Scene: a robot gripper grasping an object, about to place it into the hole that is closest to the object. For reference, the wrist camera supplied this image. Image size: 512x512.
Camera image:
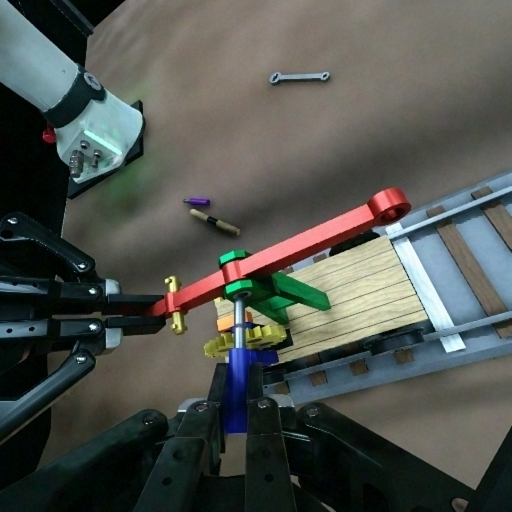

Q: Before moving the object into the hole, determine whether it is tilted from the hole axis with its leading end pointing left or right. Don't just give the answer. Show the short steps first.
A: Leading end at (239, 298)
50 mm back along its center line: (240, 386)
If it were straight, that would be at (257, 384)
The difference has a component of 17.1 px left
At about 1.87 px/mm, that's 17.1 / 1.87 = 9.1 mm
Its back end leans asin(9.1 / 50) = 10° that way, so its leading end points right
Answer: right
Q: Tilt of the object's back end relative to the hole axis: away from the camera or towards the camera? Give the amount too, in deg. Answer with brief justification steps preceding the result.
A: If it were straight, the object would be seen about 71° from end-on
It's seen about 66° from end-on
Its back end leans 71 - 66 = 5° towards the camera, so its leading end points away from the camera
Answer: towards, 5 degrees
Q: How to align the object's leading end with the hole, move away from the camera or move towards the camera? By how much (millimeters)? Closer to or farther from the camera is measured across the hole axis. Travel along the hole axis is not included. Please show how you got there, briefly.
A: Leading end at (239, 298), hole at (242, 295)
Gap along the axis ≈ 1.5 mm
Pushed straight in, it lands at (239, 296)
Its miss has a component of 0.9 px away from the camera
Scale that way ≈ 0.54 px/mm
Offset = 0.9 / 0.54 = 1.7 mm
Answer: towards, 1.7 mm
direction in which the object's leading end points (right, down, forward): [-0.04, -0.85, 0.53]
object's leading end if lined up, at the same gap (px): (243, 297)
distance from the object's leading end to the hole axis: 2.8 mm
